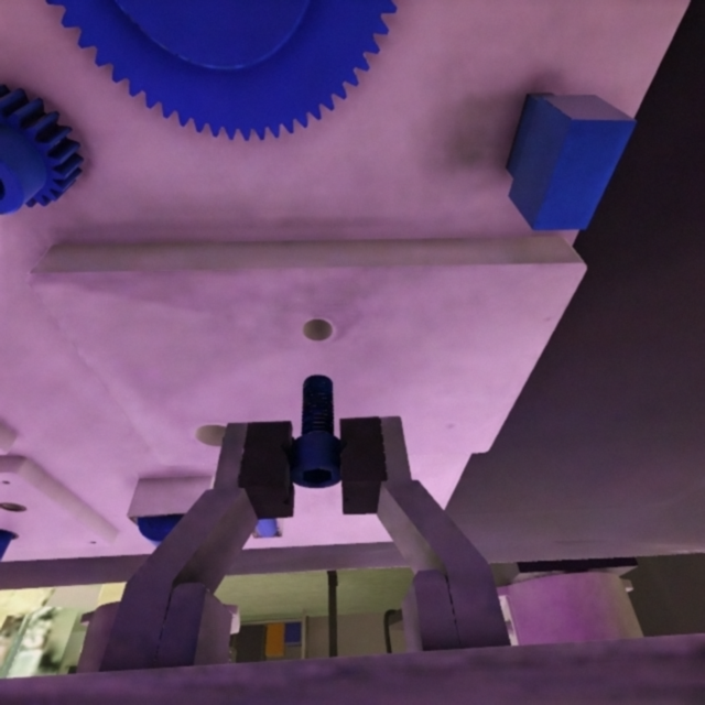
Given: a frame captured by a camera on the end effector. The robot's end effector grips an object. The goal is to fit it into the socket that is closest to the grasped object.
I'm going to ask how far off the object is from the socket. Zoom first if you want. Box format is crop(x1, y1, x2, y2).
crop(230, 270, 440, 480)
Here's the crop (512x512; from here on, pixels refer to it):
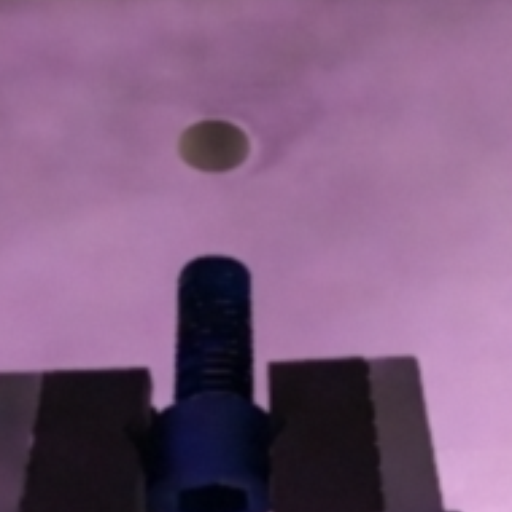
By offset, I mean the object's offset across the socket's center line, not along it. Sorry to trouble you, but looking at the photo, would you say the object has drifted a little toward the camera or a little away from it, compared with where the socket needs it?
away
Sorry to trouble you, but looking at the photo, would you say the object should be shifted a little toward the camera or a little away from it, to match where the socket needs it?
toward
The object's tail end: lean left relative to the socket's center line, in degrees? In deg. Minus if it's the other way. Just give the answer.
0
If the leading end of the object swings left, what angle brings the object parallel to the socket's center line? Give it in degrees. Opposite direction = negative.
0
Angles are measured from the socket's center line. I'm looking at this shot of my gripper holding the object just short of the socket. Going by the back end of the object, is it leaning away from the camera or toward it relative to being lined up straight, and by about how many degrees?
Toward the camera, 2°
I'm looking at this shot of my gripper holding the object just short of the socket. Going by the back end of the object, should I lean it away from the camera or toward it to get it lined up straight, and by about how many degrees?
Away from the camera, 2°
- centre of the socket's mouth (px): (213, 147)
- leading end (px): (214, 275)
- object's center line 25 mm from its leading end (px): (210, 476)
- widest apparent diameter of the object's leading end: 73 px
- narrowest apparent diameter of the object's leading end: 47 px
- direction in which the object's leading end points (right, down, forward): [-0.05, -0.71, 0.70]
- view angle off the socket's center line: 44 deg
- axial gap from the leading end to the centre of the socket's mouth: 19.2 mm
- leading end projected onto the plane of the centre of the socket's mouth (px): (215, 156)
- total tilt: 2 deg
